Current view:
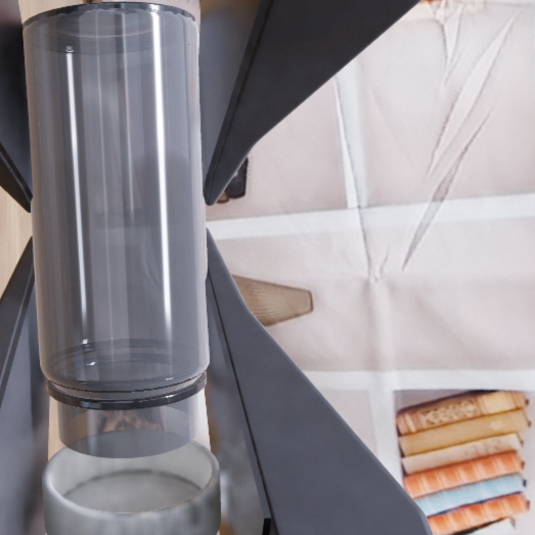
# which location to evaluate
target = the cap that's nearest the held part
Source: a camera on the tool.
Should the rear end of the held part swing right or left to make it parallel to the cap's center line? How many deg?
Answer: 0°
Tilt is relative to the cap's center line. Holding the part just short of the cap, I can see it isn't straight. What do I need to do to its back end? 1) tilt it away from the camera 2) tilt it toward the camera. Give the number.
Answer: 2
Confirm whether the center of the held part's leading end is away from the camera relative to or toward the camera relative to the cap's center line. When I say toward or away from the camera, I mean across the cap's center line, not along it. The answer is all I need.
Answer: away
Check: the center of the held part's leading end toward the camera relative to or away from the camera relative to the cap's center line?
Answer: away
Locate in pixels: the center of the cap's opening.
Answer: [130, 466]
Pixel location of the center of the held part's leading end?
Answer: [129, 428]
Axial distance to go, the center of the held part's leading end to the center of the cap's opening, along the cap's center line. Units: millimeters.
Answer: 3.6 mm
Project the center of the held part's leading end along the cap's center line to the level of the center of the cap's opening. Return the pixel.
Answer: [129, 444]
